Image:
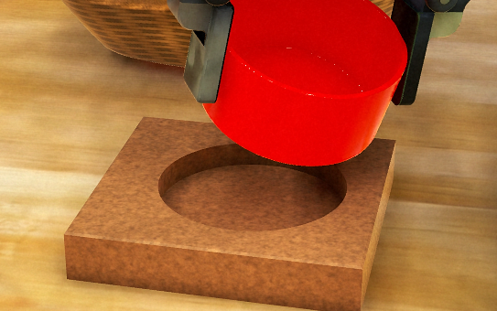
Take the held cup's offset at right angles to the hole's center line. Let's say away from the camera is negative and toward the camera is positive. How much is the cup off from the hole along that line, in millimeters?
-9 mm

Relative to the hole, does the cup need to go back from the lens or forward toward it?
Forward toward the lens, 9 mm.

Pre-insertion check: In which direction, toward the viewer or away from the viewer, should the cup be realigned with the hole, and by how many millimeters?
Toward the viewer, 9 mm

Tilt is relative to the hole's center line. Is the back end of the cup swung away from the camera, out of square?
No

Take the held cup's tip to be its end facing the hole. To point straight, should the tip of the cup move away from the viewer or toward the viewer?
toward

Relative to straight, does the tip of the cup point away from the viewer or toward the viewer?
away

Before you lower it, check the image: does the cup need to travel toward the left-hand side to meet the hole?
Yes

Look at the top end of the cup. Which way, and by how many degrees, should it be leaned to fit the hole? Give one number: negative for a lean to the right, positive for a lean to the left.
+13°

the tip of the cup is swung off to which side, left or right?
left

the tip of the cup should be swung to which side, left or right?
right
